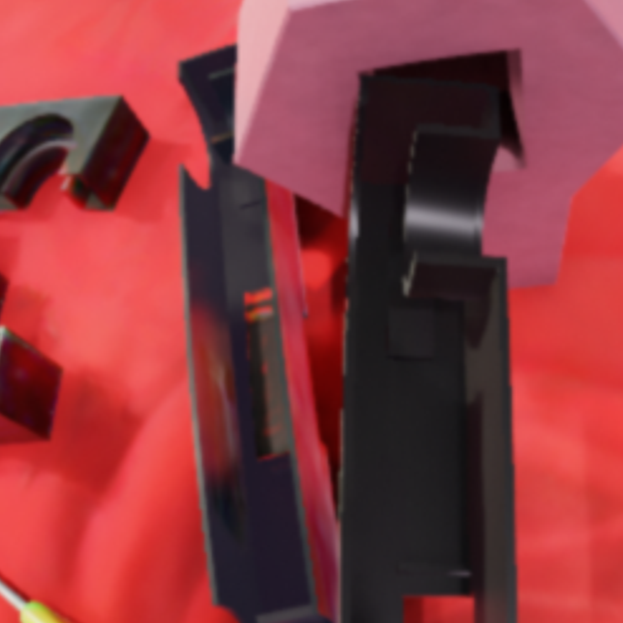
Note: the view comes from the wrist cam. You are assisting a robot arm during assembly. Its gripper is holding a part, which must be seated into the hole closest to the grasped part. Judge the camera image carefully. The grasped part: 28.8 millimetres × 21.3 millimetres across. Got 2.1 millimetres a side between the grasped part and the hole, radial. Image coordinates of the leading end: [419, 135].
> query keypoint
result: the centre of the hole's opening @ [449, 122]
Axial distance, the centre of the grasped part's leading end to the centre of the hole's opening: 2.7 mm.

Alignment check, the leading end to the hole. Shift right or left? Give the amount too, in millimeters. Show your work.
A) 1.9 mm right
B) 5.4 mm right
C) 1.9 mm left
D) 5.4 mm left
Leading end at [419, 135], hole at [449, 122]
Gap along the axis ≈ 2.7 mm
Pushed straight in, it lands at [417, 124]
Its miss has a component of 32.0 px left
Scale that way ≈ 5.9 px/mm
Offset = 32.0 / 5.9 = 5.4 mm
So: B
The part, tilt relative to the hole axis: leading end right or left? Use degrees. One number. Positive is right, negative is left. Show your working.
Leading end at [419, 135]
50 mm back along its center line: [416, 390]
If it were straight, that would be at [451, 390]
The difference has a component of 33.9 px left
At about 6.91 px/mm, that's 33.9 / 6.91 = 4.9 mm
Its back end leans asin(4.9 / 50) = 6° that way, so its leading end points right
So: 6
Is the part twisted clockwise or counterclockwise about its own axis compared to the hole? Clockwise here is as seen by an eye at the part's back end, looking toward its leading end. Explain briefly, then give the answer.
Across its leading end, its midline runs from [355, 132] to [481, 140]
Matched to the hole, that would run from [356, 142] to [482, 130]
So it's rolled about 14° clockwise
So: Clockwise
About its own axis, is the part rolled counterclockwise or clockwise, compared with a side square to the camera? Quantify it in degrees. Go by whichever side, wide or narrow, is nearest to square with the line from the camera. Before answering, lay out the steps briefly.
Across its leading end, its midline runs from [355, 132] to [481, 140]
Square to the camera, that would run from [355, 136] to [482, 136]
So it's rolled about 6° clockwise
So: Clockwise, 6°
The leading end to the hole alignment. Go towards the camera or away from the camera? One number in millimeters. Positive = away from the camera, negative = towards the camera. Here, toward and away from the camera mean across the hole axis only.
0.6
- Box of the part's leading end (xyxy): [351, 74, 497, 188]
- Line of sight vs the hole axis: 48°
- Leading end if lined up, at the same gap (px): [451, 133]
